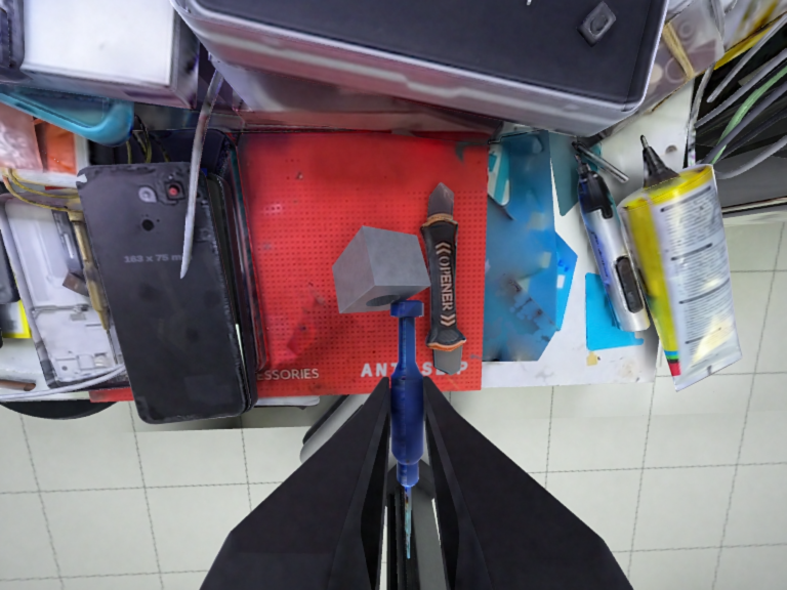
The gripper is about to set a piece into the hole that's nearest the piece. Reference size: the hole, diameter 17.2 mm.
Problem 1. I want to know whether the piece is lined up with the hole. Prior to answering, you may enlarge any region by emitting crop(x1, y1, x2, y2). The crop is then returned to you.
crop(320, 210, 510, 400)
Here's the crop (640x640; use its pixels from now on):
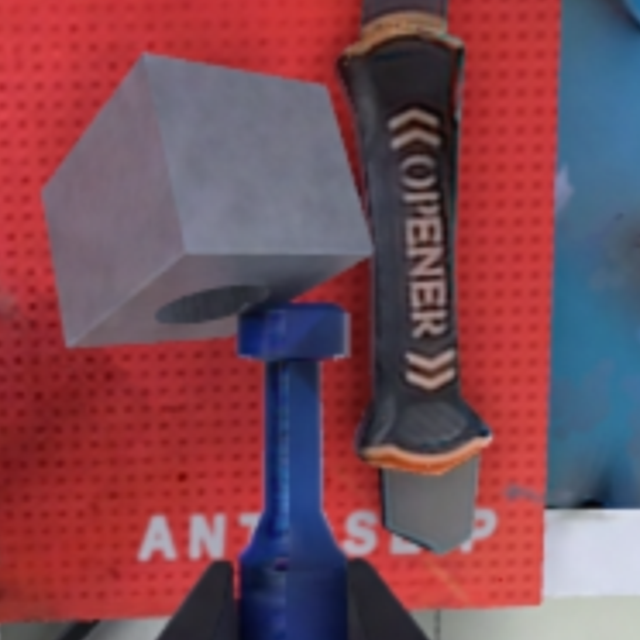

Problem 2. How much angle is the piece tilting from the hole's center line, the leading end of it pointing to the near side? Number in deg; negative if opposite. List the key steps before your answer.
If it were straight, the piece would be seen about 76° from end-on
It's seen about 86° from end-on
Its tail end leans 86 - 76 = 10° to the far side, so its leading end points to the near side
Answer: +10
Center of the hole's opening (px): x=212, y=305
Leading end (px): x=291, y=304
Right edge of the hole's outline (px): x=269, y=292
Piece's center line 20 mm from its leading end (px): x=292, y=441
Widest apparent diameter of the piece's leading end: 111 px
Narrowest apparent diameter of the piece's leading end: 8 px
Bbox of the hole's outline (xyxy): [154, 285, 269, 324]
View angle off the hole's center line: 75°
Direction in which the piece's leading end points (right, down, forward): [0.00, -1.00, 0.09]
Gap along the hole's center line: 2.2 mm
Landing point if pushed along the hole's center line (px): x=288, y=290
